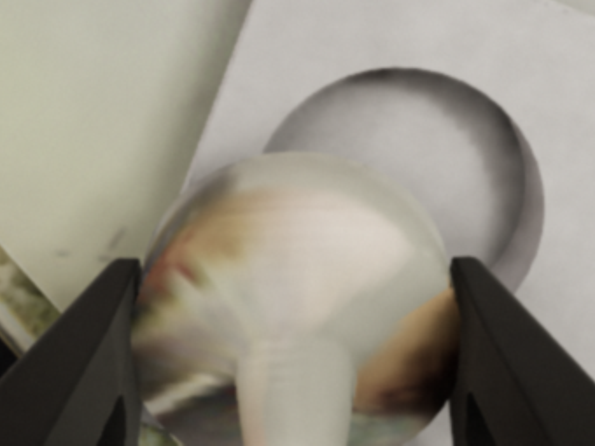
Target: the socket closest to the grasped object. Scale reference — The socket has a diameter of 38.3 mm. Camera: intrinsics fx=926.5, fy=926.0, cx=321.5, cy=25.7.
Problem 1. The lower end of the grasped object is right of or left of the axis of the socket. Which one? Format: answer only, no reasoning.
left

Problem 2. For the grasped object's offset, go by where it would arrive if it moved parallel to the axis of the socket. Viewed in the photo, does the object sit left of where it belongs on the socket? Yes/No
Yes

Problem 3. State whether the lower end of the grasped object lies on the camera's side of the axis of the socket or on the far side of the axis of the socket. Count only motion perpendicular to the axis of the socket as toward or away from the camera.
far side

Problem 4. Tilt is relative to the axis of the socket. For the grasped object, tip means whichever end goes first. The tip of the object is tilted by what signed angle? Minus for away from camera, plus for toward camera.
+15°

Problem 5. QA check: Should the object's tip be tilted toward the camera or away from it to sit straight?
The tip should be tilted 15° away from the camera.

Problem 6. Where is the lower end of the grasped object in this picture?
(296, 278)

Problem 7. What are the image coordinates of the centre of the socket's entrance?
(396, 213)

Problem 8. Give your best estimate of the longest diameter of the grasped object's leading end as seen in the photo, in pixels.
302

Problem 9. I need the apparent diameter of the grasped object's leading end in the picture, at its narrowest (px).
244

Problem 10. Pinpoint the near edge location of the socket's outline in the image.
(381, 68)

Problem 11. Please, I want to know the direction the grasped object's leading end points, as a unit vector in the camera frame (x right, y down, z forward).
[-0.02, -0.39, 0.92]

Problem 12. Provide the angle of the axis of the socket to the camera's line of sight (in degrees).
21

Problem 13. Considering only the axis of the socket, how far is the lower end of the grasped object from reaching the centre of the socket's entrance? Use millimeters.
6.8 mm

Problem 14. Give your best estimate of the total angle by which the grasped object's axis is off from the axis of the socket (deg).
15
